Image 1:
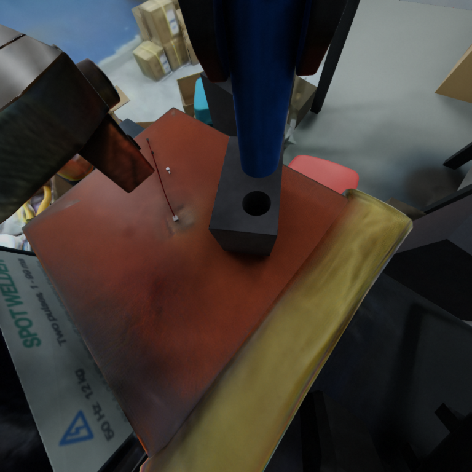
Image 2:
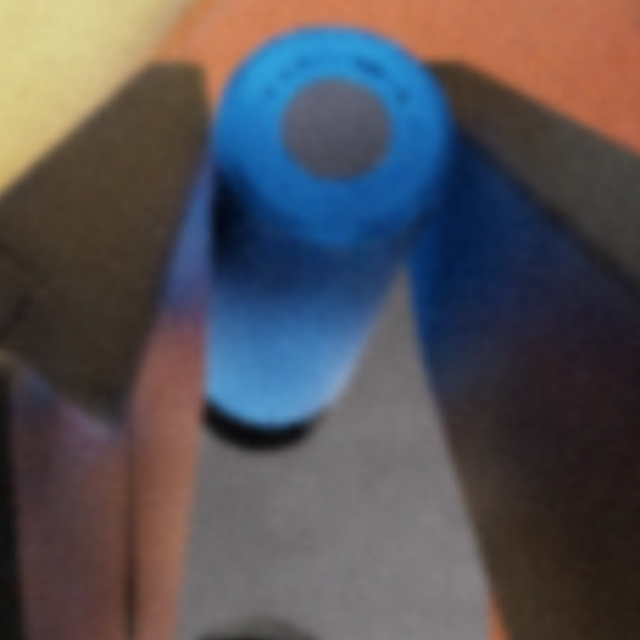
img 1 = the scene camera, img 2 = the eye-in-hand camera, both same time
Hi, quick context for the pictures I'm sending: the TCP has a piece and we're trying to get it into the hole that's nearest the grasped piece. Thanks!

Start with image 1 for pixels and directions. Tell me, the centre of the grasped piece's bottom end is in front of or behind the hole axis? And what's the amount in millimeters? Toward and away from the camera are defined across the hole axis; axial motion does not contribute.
3 mm behind

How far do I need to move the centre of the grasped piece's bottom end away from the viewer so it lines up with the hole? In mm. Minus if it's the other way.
-3
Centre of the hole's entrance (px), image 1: [256, 203]
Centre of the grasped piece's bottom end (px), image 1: [259, 164]
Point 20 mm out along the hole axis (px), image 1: [256, 176]
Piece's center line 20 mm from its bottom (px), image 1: [260, 107]
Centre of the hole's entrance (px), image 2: [260, 380]
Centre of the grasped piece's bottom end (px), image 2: [270, 349]
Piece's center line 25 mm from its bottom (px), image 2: [297, 261]
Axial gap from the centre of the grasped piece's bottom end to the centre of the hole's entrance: 23 mm
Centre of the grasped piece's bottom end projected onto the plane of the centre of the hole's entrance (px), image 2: [253, 407]
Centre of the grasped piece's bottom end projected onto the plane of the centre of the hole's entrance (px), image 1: [258, 198]
